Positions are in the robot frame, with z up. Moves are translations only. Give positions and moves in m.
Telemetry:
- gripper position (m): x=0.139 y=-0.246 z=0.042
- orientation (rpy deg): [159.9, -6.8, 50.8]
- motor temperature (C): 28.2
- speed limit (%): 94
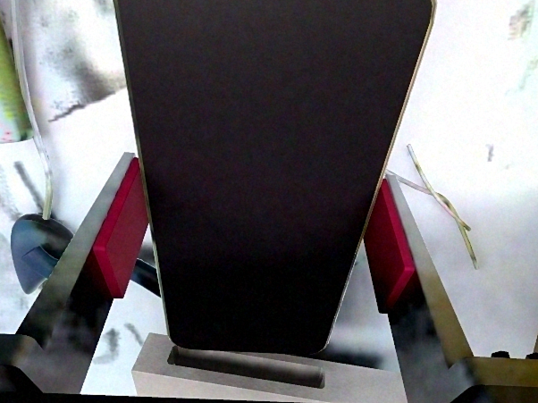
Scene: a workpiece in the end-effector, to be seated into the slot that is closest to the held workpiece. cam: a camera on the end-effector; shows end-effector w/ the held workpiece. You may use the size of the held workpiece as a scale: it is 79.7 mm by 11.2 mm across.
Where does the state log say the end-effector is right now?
x=0.139 y=-0.246 z=0.042
